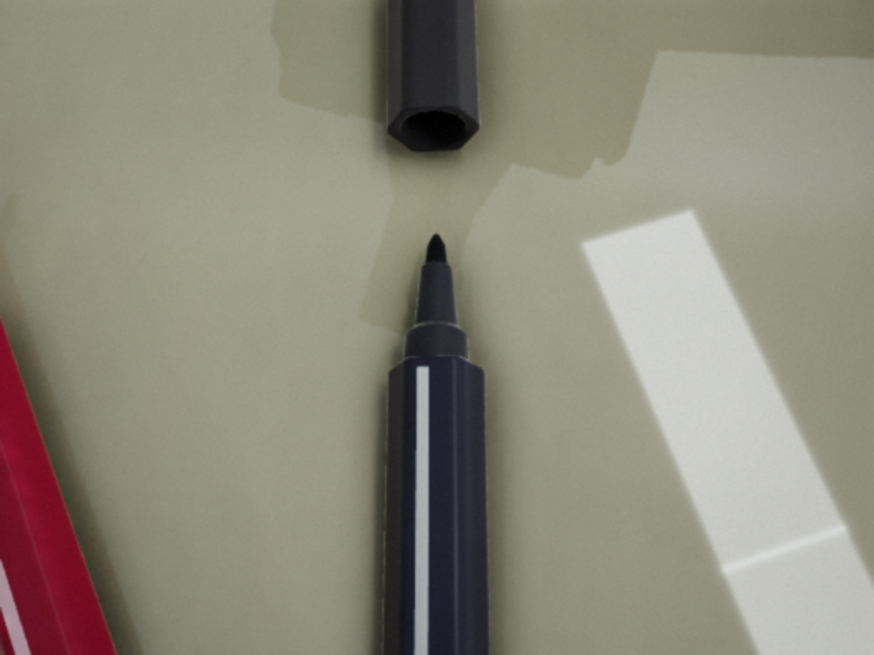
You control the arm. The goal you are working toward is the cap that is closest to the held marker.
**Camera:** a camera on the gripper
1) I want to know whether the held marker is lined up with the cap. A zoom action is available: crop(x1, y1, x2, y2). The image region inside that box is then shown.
crop(100, 0, 600, 500)
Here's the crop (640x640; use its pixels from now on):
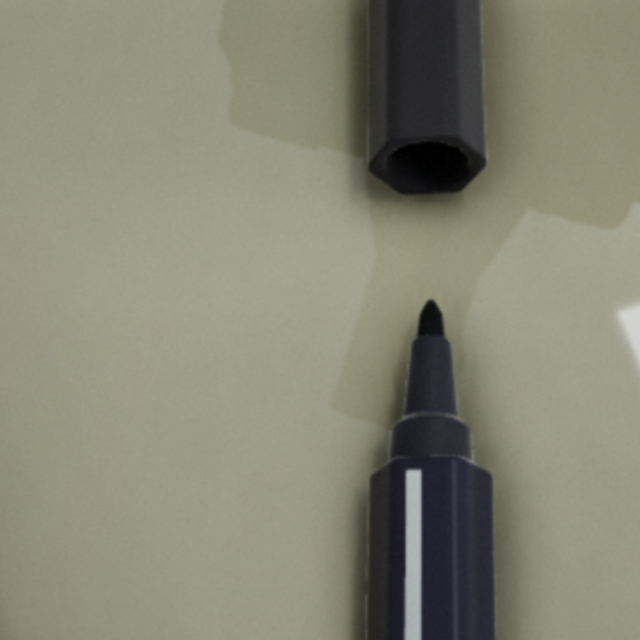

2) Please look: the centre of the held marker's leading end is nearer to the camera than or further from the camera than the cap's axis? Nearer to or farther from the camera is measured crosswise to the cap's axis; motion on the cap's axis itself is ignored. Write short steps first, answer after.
Leading end at [431, 299], cap at [427, 166]
Gap along the axis ≈ 13.2 mm
Pushed straight in, it lands at [428, 180]
Its miss has a component of 13.4 px further from the camera
Scale that way ≈ 5.7 px/mm
Offset = 13.4 / 5.7 = 2.4 mm
Answer: Further

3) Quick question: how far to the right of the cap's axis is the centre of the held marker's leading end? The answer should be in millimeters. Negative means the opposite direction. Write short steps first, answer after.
Leading end at [431, 299], cap at [427, 166]
Gap along the axis ≈ 13.2 mm
Pushed straight in, it lands at [428, 180]
Its miss has a component of 0.9 px to the right
Scale that way ≈ 10.24 px/mm
Offset = 0.9 / 10.24 = 0.1 mm
Answer: 0.1

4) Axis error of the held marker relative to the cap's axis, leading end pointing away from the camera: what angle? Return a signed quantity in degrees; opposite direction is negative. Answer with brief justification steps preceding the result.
If it were straight, the held marker would be seen about 62° from end-on
It's seen about 62° from end-on
Its rear end leans 62 - 62 = 0°
Answer: 0

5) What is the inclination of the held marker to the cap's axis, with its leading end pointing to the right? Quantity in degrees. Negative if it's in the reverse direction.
1

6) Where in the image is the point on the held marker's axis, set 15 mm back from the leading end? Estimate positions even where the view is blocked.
[431, 447]

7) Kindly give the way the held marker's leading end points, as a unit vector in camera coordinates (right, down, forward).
[0.00, -0.92, 0.38]

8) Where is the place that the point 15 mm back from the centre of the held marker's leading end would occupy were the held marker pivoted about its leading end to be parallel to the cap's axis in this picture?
[433, 447]
